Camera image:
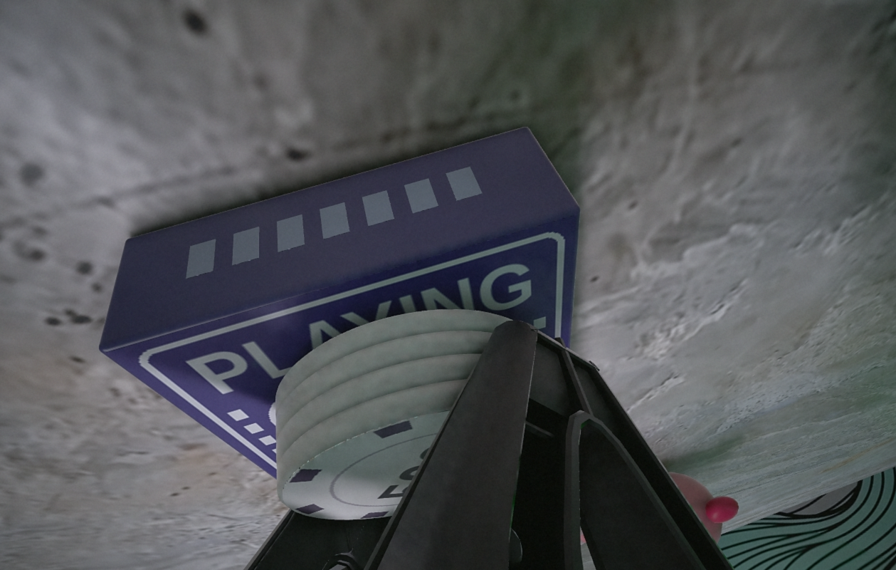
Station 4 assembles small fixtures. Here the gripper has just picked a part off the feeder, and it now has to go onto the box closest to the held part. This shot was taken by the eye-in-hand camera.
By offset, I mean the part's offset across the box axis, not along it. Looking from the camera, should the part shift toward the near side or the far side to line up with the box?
Far side
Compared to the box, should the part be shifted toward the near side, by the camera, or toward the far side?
Toward the far side, 21.1 mm.
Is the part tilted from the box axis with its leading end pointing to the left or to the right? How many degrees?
1.2 deg right
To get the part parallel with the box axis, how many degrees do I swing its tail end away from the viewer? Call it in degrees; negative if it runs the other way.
-2.9
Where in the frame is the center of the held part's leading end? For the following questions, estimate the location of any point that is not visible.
(413, 385)
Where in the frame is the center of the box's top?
(419, 425)
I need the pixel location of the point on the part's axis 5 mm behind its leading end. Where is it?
(419, 415)
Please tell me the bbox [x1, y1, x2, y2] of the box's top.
[92, 207, 585, 529]
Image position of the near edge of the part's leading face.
(397, 312)
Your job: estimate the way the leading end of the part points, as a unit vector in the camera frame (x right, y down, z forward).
[-0.23, -0.77, 0.59]
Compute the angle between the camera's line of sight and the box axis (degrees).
65.2
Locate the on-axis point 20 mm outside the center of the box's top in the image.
(444, 537)
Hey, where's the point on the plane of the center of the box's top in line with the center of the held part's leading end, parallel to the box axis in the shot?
(409, 368)
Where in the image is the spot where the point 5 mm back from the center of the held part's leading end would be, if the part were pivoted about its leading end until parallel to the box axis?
(420, 414)
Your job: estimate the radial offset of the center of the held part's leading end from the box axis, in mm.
21.1
